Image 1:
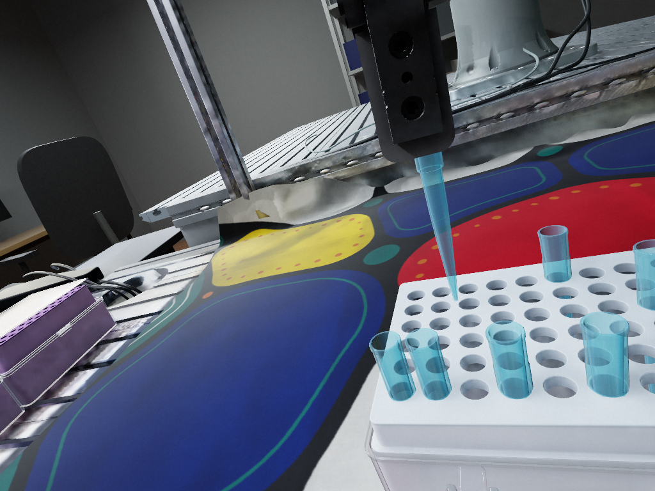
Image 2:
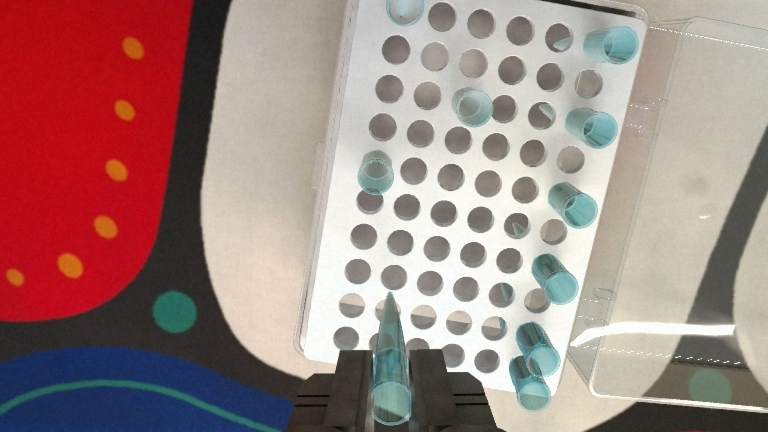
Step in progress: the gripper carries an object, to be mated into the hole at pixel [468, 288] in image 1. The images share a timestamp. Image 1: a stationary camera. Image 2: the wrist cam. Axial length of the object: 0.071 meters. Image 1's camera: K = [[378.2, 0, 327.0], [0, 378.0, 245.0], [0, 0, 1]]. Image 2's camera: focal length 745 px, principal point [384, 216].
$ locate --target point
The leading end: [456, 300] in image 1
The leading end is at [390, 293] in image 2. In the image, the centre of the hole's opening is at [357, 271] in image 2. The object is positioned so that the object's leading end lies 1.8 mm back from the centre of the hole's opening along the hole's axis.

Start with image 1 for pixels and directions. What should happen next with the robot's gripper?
Swing the object's back end 2 degrees left, pivoting on its leading end. Move the object 6 mm right and 10 mm away from the camera. Then guide it straight in.
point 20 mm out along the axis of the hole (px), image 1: [458, 244]
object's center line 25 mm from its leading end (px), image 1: [444, 241]
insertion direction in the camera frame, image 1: [0.32, 0.88, 0.34]
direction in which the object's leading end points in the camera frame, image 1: [0.28, 0.89, 0.35]
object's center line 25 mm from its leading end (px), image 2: [390, 323]
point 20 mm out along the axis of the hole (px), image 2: [355, 295]
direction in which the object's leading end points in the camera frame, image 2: [0.00, -0.20, 0.98]
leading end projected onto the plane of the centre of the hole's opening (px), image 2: [389, 291]
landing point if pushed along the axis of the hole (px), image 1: [457, 304]
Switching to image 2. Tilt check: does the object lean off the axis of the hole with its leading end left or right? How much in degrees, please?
1 degree right
